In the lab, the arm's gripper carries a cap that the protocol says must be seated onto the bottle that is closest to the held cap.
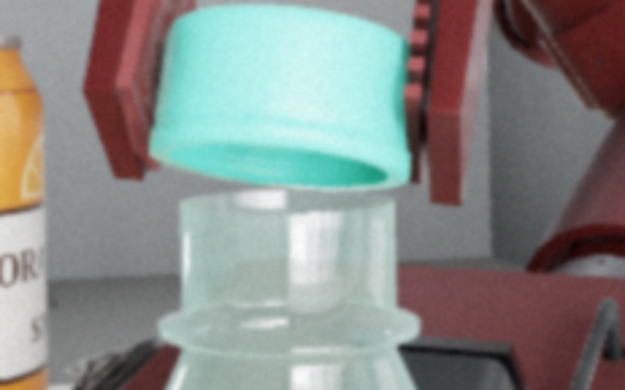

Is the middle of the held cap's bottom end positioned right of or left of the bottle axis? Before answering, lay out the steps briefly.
Leading end at (278, 166), bottle at (288, 317)
Gap along the axis ≈ 19.6 mm
Pushed straight on, it lands at (280, 320)
Its miss has a component of 8.1 px left
Scale that way ≈ 7.81 px/mm
Offset = 8.1 / 7.81 = 1.0 mm
Answer: left
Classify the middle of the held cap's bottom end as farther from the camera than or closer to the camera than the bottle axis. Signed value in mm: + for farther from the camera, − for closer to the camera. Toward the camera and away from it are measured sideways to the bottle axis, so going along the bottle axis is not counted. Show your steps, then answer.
Leading end at (278, 166), bottle at (288, 317)
Gap along the axis ≈ 19.6 mm
Pushed straight on, it lands at (280, 320)
Its miss has a component of 3.1 px closer to the camera
Scale that way ≈ 1.43 px/mm
Offset = 3.1 / 1.43 = 2.2 mm
Answer: -2.2
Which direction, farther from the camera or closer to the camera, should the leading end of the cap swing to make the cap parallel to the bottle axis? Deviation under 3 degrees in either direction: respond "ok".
farther
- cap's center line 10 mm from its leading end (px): (286, 90)
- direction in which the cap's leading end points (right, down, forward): [-0.10, 0.96, -0.24]
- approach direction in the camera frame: [0.02, 1.00, 0.00]
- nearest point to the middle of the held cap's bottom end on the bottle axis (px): (286, 165)
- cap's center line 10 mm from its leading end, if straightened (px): (277, 88)
